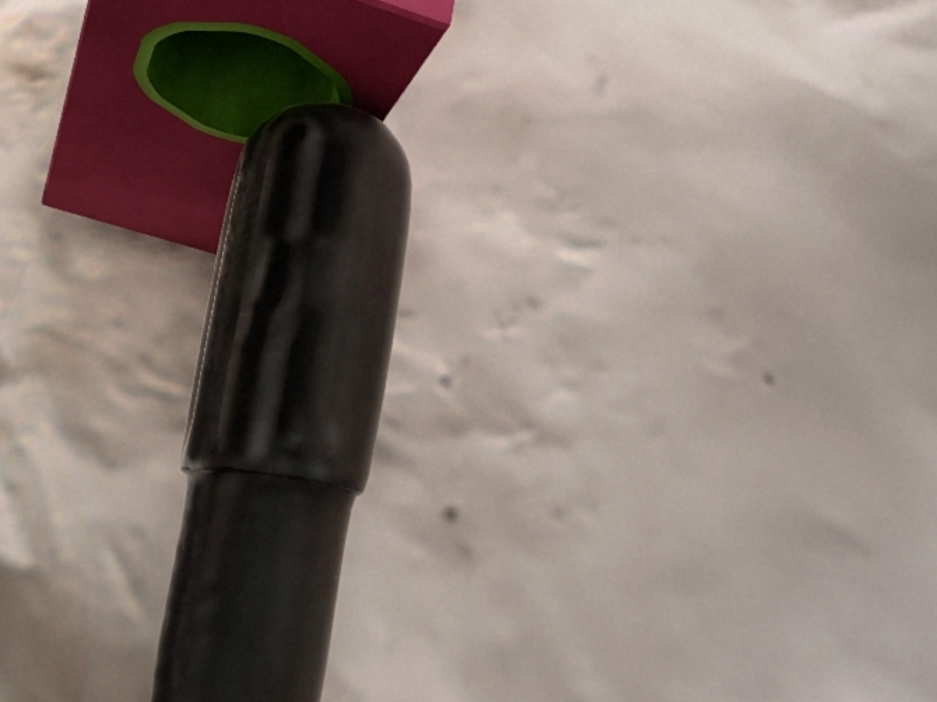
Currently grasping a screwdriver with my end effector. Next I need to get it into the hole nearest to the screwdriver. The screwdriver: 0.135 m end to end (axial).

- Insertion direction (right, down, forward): [0.14, -0.87, 0.48]

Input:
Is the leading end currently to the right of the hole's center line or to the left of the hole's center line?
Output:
Right
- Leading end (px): (334, 116)

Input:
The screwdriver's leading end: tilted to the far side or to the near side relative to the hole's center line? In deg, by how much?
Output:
Near side, 9°
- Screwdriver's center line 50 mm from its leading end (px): (264, 562)
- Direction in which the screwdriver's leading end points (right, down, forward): [0.12, -0.94, 0.33]
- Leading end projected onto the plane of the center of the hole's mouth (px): (337, 105)
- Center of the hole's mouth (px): (242, 87)

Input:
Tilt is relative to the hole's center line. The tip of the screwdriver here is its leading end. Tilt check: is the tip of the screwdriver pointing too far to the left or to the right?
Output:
left

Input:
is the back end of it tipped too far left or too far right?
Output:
right
